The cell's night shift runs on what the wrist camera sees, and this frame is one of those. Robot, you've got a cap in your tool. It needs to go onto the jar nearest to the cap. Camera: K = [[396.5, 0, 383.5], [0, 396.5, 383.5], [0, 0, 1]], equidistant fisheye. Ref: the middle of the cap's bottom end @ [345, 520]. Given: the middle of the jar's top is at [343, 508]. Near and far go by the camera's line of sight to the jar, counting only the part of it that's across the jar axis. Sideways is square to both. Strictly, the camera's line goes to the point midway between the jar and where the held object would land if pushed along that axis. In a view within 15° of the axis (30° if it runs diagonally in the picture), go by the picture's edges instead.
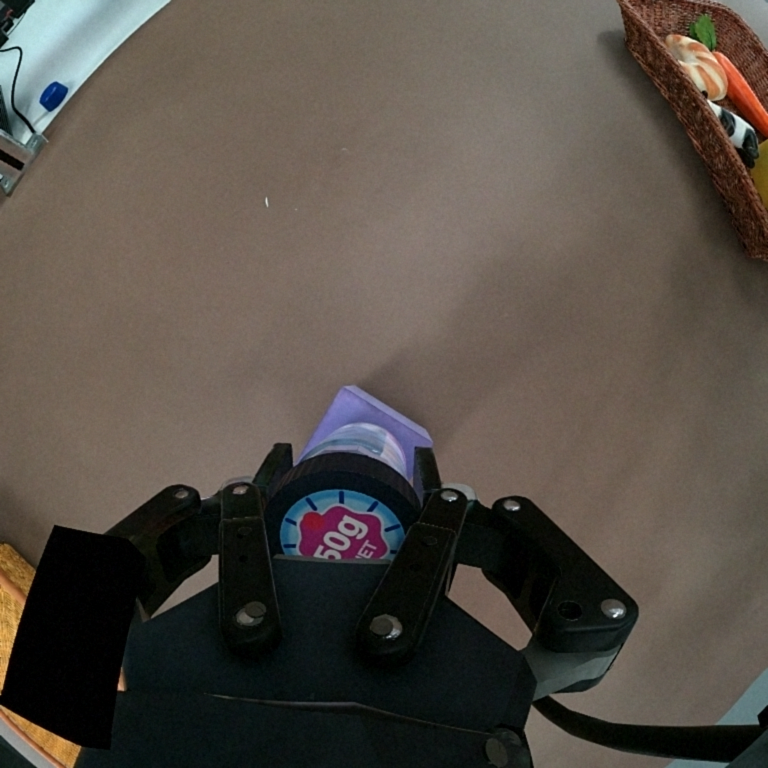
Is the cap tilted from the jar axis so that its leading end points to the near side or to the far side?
near side
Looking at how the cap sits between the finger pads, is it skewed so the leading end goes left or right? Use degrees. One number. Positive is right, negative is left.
+1
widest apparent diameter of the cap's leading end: 152 px
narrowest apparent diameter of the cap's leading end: 124 px
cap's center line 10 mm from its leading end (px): [342, 537]
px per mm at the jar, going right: 2.7
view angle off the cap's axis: 34°
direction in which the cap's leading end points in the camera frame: [0.01, -0.23, 0.97]
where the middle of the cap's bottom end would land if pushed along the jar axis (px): [349, 510]
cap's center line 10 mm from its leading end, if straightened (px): [341, 531]
